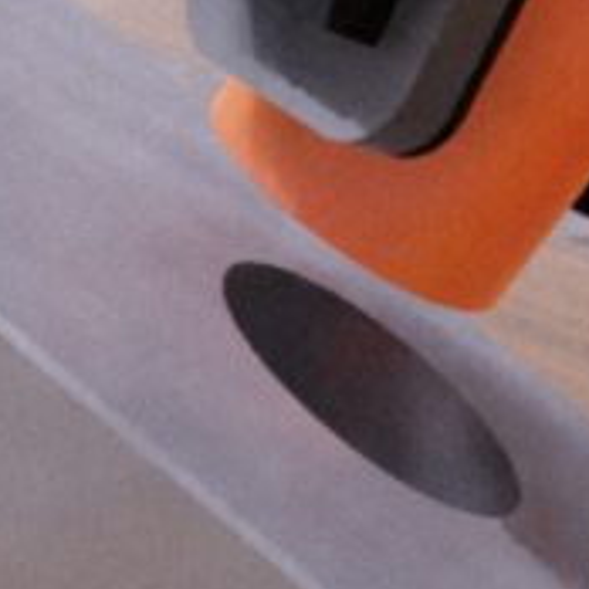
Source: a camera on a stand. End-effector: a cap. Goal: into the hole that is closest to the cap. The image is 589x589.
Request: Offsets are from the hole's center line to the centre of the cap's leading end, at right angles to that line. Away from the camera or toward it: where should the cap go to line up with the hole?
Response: Toward it
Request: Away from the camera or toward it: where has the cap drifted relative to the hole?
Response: Away from it
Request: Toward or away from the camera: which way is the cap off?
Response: Away from the camera
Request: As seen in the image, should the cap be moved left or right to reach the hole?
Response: Right
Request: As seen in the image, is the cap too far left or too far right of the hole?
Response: Too far left
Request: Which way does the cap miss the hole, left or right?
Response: left
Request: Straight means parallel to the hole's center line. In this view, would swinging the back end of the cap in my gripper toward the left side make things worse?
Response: Yes
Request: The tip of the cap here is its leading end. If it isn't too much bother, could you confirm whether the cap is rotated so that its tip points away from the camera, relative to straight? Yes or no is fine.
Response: Yes
